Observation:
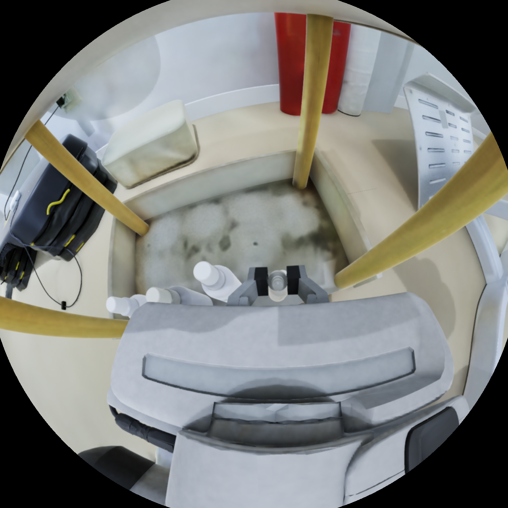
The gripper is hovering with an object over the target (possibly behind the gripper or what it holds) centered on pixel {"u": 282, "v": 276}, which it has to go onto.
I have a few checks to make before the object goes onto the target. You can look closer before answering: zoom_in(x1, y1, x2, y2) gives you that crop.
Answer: zoom_in(230, 240, 330, 340)
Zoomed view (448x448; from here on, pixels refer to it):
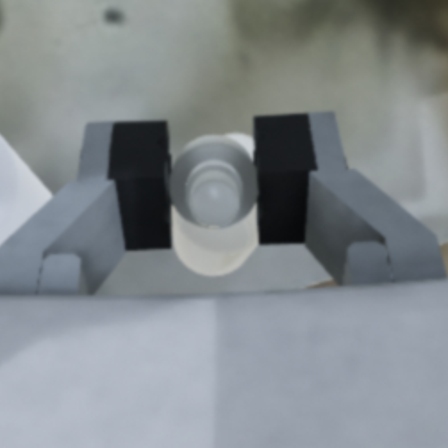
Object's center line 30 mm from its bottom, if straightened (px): (221, 138)
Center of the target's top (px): (236, 162)
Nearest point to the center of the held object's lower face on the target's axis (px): (237, 158)
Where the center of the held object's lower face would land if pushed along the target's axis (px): (213, 178)
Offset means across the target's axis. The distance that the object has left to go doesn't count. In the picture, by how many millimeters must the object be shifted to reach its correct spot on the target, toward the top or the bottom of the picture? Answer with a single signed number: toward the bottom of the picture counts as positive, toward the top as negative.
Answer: -3 mm
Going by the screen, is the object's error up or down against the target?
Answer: The error is down on the screen.
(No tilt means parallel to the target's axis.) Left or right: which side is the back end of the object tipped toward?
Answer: Left
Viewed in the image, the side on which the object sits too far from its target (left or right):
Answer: Left
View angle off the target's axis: 13°
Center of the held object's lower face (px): (213, 176)
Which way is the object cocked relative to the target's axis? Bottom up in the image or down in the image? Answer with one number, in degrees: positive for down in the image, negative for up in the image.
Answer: -19
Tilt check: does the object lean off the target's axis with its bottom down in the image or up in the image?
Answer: Up
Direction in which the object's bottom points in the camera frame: [0.12, 0.00, 0.99]
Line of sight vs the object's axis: 8°
